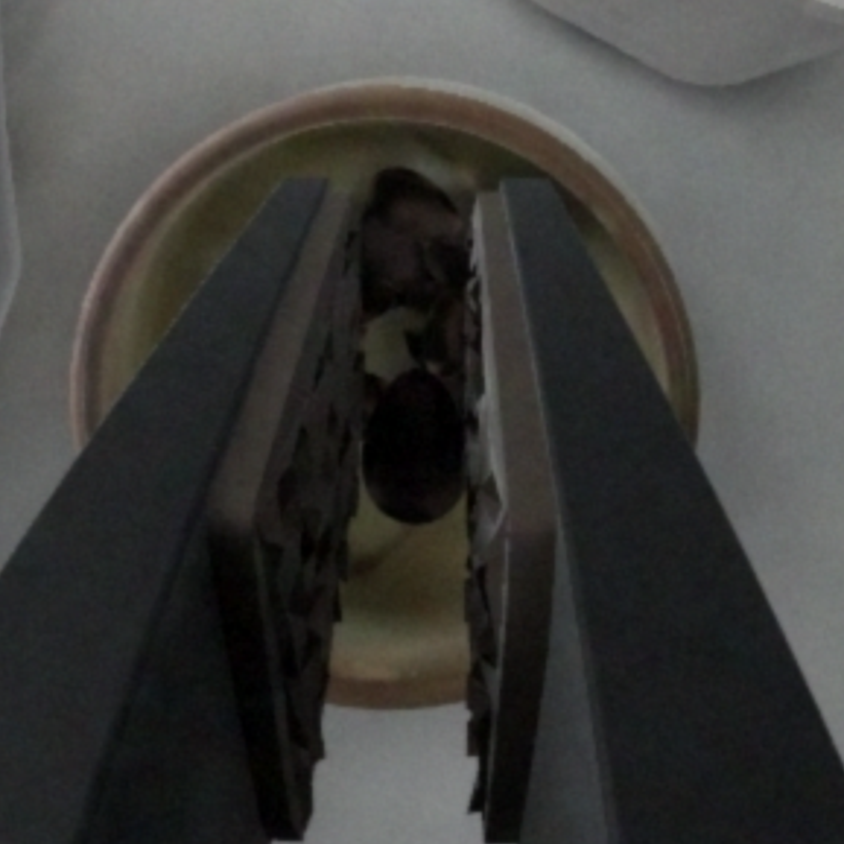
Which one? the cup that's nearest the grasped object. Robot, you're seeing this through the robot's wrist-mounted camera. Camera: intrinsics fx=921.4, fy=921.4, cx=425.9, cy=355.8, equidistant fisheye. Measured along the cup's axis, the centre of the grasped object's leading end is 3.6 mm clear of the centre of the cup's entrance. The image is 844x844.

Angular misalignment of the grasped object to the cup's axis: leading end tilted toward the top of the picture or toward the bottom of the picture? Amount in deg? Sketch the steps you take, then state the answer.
Leading end at (416, 446)
10 mm back along its center line: (421, 449)
If it were straight, that would be at (411, 469)
The difference has a component of 19.7 px toward the top of the picture
At about 11.6 px/mm, that's 19.7 / 11.6 = 1.7 mm
Its rear end leans asin(1.7 / 10) = 10° that way, so its leading end points toward the bottom of the picture
So: Down, 10 degrees
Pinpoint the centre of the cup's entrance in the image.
(375, 416)
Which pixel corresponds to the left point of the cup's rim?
(88, 411)
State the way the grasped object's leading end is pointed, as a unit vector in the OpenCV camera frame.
[-0.05, 0.07, 1.00]
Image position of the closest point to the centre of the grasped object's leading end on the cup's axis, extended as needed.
(372, 422)
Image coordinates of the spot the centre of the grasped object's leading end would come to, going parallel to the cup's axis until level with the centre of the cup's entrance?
(418, 438)
